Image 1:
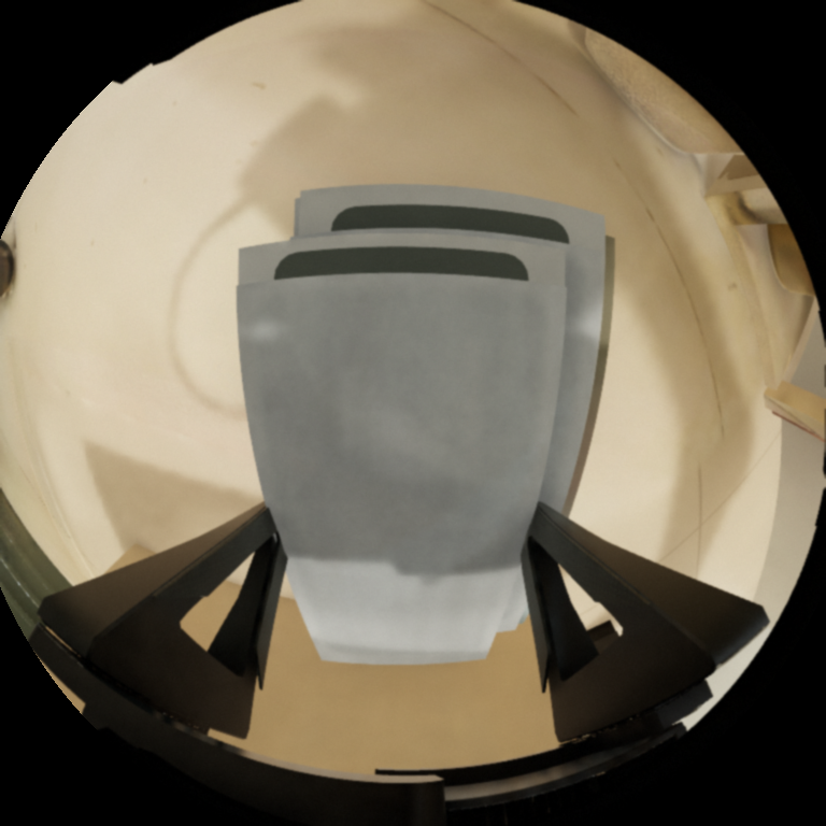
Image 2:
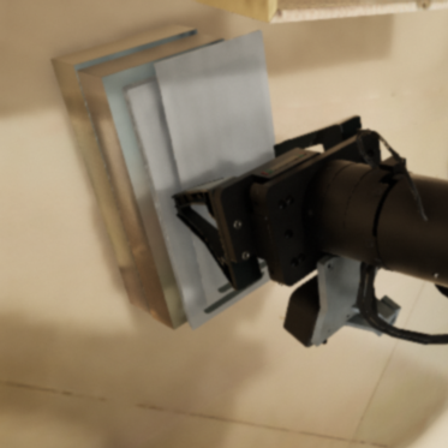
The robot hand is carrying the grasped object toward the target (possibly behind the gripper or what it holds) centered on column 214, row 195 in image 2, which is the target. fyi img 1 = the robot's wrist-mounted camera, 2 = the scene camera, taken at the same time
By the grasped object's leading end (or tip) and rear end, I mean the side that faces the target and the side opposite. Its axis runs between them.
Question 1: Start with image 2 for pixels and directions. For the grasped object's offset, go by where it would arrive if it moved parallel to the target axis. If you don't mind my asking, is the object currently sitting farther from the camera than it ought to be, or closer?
farther

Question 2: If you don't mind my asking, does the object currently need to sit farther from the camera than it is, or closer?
closer

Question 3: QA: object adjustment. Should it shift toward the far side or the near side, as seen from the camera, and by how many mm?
Near side, 4.7 mm

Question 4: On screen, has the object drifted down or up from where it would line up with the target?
Up

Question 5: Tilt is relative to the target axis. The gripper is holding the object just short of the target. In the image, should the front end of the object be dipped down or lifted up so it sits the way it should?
down

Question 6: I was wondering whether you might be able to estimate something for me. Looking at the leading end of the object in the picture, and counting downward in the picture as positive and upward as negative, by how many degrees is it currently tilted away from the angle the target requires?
-2°

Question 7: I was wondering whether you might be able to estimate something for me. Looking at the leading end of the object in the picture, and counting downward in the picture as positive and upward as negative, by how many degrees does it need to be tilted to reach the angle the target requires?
+2°
